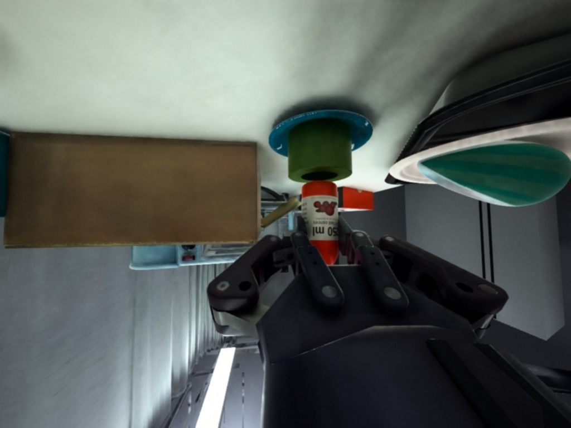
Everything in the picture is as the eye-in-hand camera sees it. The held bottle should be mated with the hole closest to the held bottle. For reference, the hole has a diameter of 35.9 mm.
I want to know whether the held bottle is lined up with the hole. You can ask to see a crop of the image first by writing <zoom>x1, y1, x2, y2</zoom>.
<zoom>260, 150, 380, 270</zoom>
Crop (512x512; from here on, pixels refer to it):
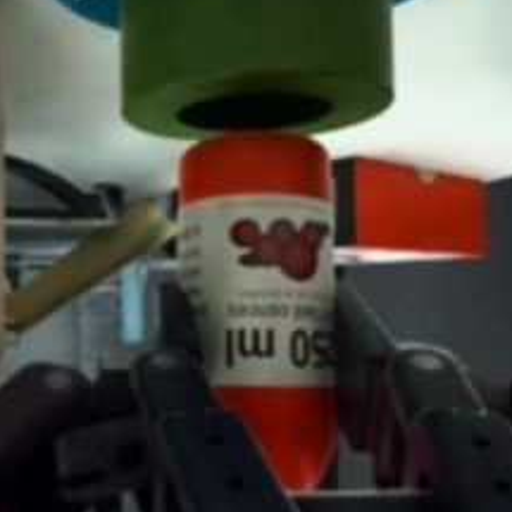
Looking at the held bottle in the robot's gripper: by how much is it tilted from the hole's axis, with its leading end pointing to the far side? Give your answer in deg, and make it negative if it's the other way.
6
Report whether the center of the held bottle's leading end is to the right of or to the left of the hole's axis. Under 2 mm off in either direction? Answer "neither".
neither
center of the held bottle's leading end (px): (253, 149)
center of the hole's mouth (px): (253, 114)
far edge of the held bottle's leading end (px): (253, 168)
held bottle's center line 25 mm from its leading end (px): (253, 257)
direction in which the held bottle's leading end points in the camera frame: [0.02, -0.99, 0.13]
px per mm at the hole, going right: 4.4
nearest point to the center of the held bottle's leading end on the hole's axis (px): (253, 151)
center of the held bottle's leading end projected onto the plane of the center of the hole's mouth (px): (252, 111)
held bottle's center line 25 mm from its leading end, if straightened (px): (254, 258)
